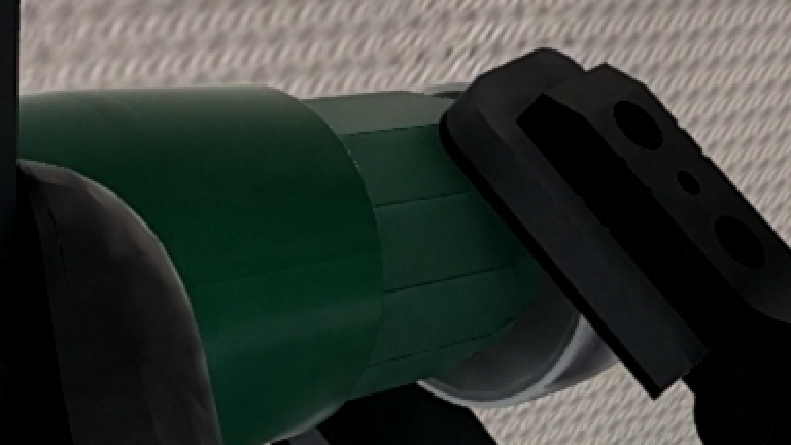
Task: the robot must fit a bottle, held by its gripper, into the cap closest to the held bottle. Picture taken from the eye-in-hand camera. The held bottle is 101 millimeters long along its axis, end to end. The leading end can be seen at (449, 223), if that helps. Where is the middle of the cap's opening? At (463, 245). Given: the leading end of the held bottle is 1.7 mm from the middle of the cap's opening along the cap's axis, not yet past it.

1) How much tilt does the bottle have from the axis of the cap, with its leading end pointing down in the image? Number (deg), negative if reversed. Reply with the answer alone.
0
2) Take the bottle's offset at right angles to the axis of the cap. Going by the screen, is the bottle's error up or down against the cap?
The error is up on the screen.
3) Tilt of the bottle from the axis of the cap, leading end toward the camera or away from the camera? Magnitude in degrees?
0°
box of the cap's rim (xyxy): [358, 101, 579, 391]
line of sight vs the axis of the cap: 41°
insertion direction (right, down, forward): [0.67, 0.00, 0.74]
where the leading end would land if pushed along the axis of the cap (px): (458, 221)
